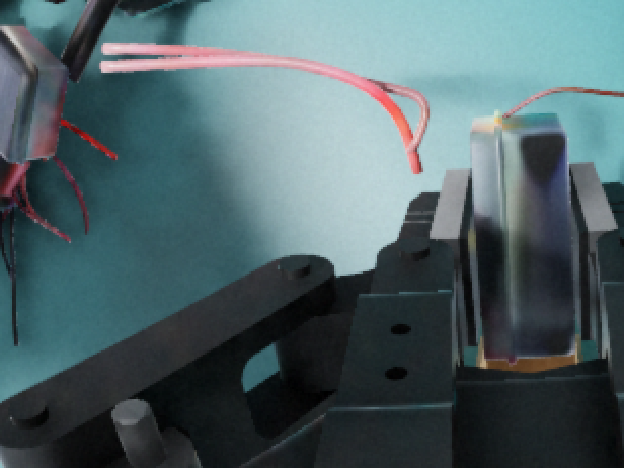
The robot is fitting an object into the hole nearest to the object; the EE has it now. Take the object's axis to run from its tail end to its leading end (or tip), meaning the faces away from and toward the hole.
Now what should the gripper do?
Swing the object's tail end 2° closer to the camera, pivoting on its leading end. Turn it 3° clockwise, as seen from its tail end. Shift the object 5 mm farther from the camera. Then guide it straight in.
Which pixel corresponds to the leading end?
(527, 340)
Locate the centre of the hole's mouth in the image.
(529, 367)
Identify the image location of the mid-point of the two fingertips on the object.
(523, 221)
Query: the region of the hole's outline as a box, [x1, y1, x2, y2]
[474, 334, 581, 405]
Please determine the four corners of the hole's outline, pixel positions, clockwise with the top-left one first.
(485, 337), (575, 334), (581, 402), (474, 405)
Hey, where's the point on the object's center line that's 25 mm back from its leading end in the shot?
(521, 228)
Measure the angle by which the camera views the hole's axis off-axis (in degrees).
60
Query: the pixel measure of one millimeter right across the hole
4.6
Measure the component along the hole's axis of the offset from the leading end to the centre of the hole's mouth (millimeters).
10
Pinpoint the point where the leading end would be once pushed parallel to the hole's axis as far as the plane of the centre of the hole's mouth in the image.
(529, 379)
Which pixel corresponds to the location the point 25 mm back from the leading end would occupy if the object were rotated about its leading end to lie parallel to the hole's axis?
(521, 229)
